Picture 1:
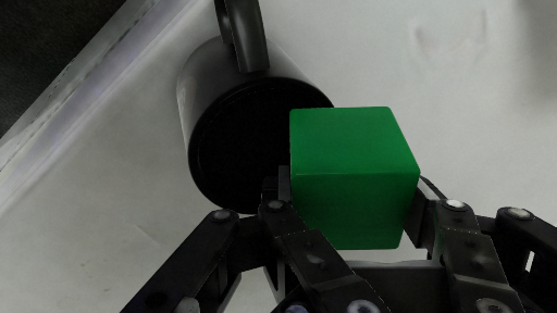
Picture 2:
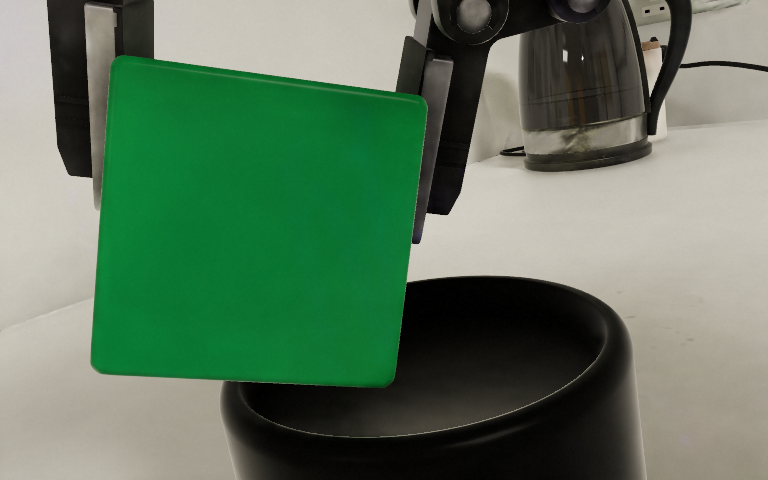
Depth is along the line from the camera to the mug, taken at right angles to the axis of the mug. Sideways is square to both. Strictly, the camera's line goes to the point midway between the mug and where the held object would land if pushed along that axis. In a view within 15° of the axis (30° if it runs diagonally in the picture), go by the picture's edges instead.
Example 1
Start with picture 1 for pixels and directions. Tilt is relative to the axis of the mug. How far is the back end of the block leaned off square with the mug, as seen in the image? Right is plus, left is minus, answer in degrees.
-17.3°
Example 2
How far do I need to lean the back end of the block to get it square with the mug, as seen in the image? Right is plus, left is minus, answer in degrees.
17.3°
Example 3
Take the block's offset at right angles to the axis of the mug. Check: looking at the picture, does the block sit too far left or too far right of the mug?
Too far right
